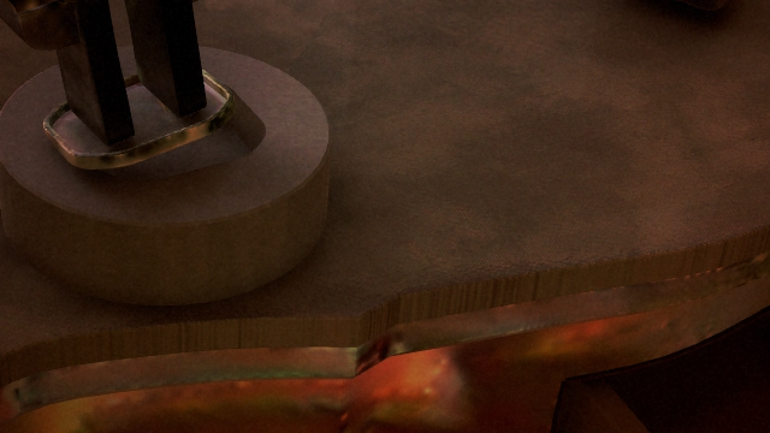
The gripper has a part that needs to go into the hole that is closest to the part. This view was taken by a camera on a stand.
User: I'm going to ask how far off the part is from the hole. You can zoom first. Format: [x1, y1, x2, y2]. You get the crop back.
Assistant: [0, 0, 410, 410]
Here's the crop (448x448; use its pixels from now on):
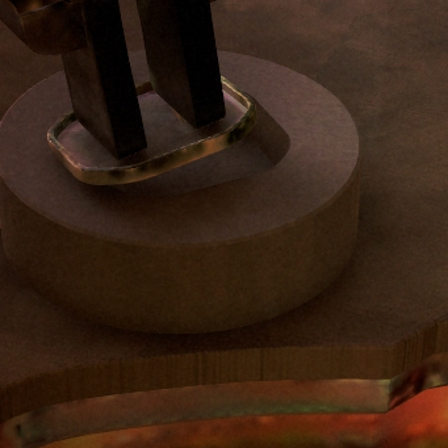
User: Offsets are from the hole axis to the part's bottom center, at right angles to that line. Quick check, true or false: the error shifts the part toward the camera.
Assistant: True
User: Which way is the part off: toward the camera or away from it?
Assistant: Toward the camera, 6.4 mm.
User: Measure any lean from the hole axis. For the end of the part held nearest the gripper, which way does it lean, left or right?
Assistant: left
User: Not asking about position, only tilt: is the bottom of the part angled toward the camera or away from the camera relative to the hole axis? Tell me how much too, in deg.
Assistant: toward, 6°
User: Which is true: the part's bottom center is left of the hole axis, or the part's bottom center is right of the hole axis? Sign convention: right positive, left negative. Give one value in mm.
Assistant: -5.5
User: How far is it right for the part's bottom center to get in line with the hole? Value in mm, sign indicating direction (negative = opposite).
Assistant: 5.5
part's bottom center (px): (154, 133)
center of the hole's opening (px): (180, 137)
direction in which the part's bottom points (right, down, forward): [0.14, 0.84, 0.52]
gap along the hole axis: 5.0 mm
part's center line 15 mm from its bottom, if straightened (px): (153, 70)
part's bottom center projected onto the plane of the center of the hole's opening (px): (154, 153)
